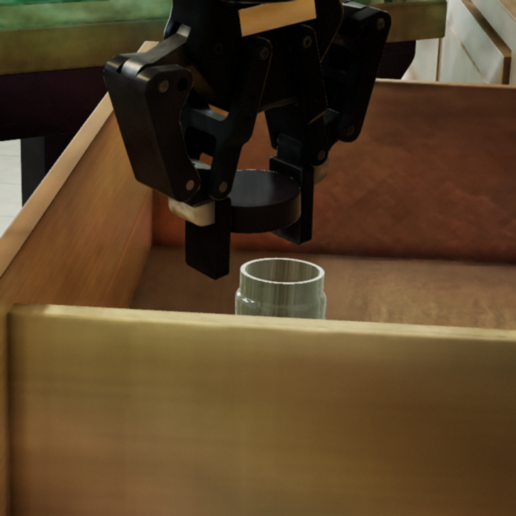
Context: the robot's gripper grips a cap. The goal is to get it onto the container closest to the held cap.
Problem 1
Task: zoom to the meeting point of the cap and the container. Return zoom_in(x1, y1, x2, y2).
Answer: zoom_in(100, 50, 410, 360)
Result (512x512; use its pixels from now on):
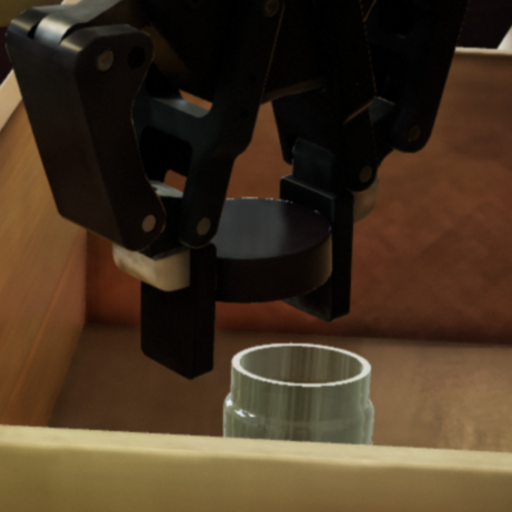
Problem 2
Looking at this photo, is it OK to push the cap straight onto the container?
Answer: No. Swing the cap's top 3° to the right and 8° away from the viewer, pivoting on its lower end. Move the cap 15.3 mm to the right and 22.4 mm away from the viewer. Then slide it straight on.
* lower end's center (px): (247, 269)
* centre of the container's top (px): (301, 363)
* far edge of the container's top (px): (301, 342)
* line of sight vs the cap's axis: 67°
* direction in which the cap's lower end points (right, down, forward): [0.01, 0.91, 0.42]
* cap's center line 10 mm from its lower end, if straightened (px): (249, 233)
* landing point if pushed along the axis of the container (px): (243, 387)
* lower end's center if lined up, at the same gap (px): (306, 249)
